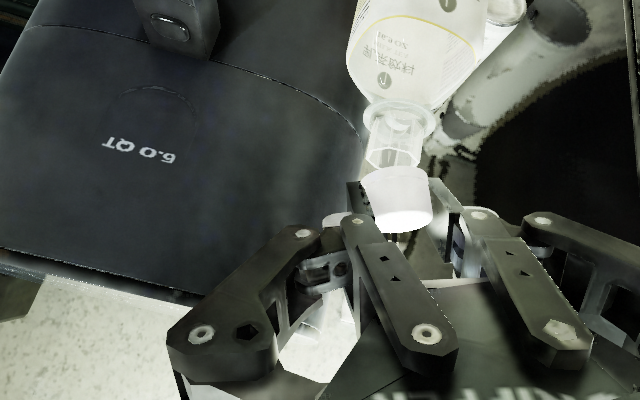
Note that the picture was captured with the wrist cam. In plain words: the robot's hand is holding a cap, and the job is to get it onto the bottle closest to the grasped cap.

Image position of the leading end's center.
(393, 181)
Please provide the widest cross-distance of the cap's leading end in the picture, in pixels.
68 px
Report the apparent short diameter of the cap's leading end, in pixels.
28 px
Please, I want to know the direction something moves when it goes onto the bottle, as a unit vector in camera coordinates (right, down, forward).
[0.22, -0.92, 0.34]
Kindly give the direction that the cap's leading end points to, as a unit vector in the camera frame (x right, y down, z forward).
[-0.04, -0.92, 0.39]
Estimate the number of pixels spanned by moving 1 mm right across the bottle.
2.3
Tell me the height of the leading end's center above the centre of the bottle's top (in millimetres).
8.7 mm
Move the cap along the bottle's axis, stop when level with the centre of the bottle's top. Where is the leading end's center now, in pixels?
(396, 163)
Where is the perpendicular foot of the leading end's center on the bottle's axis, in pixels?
(388, 178)
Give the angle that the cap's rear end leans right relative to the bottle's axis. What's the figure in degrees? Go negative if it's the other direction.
15
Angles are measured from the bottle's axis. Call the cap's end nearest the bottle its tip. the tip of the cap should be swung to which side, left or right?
right
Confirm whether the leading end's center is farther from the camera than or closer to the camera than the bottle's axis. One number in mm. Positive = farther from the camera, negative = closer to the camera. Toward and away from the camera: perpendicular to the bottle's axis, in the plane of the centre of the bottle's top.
2.1
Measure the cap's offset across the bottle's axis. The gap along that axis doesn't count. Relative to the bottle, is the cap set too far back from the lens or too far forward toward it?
Too far back from the lens, 2.1 mm.
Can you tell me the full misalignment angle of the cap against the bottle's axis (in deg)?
15°
